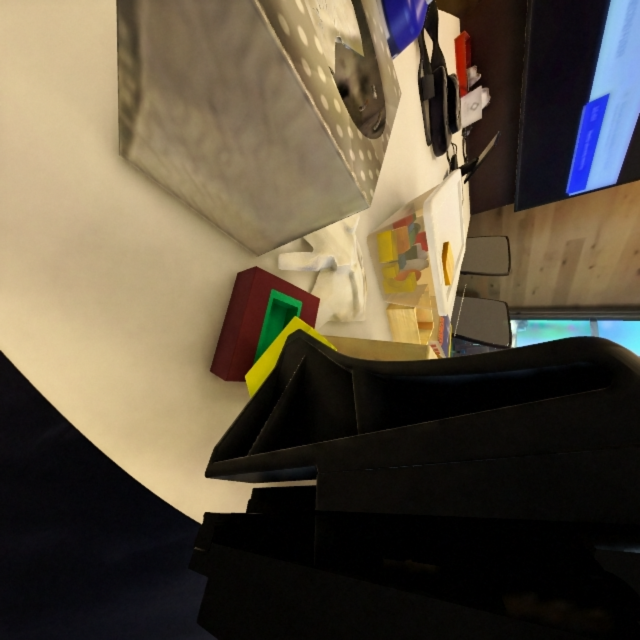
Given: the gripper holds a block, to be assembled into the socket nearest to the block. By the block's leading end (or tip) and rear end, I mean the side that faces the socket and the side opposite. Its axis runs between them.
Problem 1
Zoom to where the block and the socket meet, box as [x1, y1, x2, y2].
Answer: [150, 220, 370, 440]
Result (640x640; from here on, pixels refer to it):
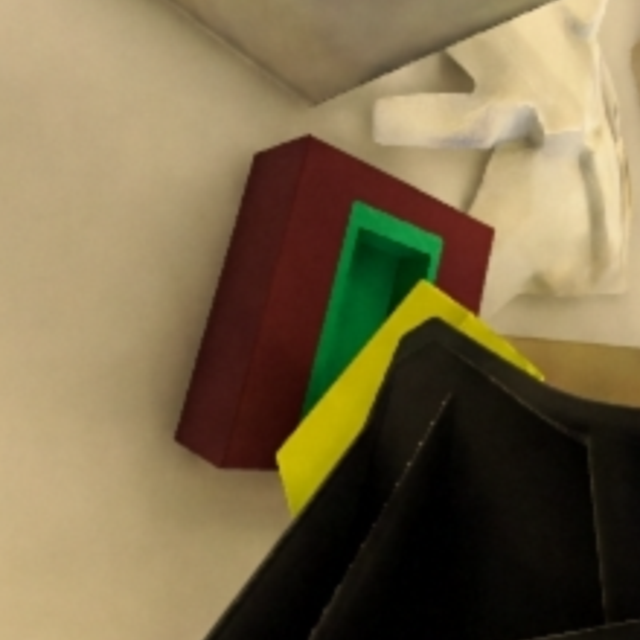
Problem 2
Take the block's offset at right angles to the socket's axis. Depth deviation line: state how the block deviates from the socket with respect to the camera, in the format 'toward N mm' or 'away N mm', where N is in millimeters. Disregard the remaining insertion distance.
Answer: toward 9.7 mm
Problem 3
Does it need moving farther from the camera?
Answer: Yes.
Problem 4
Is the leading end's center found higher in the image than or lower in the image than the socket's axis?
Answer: lower
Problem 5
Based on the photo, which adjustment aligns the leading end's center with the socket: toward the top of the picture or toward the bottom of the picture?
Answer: up
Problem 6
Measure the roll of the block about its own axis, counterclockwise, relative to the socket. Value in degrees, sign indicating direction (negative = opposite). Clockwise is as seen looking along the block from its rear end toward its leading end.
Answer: -19
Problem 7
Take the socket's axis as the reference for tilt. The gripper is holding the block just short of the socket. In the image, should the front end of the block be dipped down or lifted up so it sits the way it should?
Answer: down
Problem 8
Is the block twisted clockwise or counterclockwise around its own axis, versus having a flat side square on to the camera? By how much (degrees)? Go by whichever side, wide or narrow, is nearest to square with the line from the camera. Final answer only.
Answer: 17 deg counterclockwise
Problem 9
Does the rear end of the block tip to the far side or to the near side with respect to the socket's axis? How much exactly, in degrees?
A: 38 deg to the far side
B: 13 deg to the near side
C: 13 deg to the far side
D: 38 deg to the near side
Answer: B
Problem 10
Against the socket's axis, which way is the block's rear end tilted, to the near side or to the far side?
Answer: near side
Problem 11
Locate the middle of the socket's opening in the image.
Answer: (377, 329)
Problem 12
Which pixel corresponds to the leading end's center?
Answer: (389, 390)
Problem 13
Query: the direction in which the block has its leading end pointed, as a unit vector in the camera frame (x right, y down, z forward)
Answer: [-0.48, -0.28, 0.83]
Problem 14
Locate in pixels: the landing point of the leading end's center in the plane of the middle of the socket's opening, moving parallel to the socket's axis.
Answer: (340, 378)
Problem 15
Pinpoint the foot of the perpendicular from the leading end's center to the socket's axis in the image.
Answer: (427, 335)
